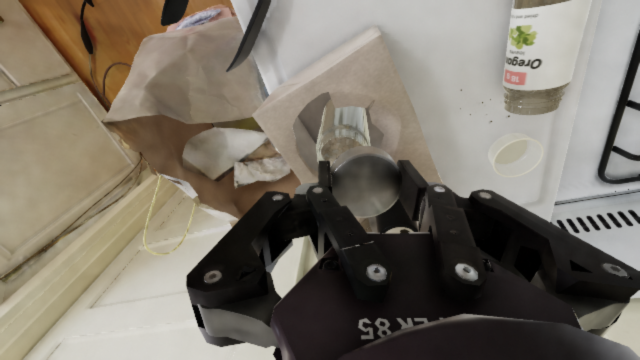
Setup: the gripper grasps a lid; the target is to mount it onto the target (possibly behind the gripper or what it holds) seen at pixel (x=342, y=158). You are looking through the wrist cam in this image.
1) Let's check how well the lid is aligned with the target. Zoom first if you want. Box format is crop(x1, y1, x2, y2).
crop(310, 100, 460, 250)
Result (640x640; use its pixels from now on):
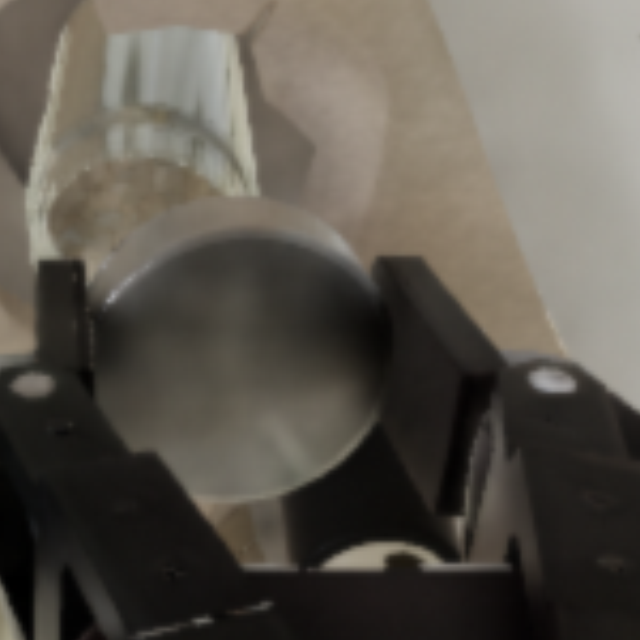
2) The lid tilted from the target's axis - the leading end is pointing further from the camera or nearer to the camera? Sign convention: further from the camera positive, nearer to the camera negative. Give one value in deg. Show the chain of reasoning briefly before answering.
Leading end at [224, 335]
10 mm back along its center line: [236, 365]
If it were straight, that would be at [227, 374]
The difference has a component of 8.0 px nearer to the camera
At about 5.63 px/mm, that's 8.0 / 5.63 = 1.4 mm
Its rear end leans asin(1.4 / 10) = 8° that way, so its leading end points further from the camera
=> 8
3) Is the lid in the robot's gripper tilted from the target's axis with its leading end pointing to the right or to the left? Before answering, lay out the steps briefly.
Leading end at [224, 335]
10 mm back along its center line: [236, 365]
If it were straight, that would be at [227, 374]
The difference has a component of 8.2 px to the right
At about 7.05 px/mm, that's 8.2 / 7.05 = 1.2 mm
Its rear end leans asin(1.2 / 10) = 7° that way, so its leading end points to the left
=> Left
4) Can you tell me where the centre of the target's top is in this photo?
[139, 249]
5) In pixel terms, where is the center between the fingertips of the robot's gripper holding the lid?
[222, 313]
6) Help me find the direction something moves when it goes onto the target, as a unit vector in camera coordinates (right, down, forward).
[0.09, -0.57, 0.82]
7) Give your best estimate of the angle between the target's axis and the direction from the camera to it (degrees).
30
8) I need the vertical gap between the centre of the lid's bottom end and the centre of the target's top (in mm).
30.5
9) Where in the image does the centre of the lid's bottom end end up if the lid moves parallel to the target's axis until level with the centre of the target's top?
[216, 235]
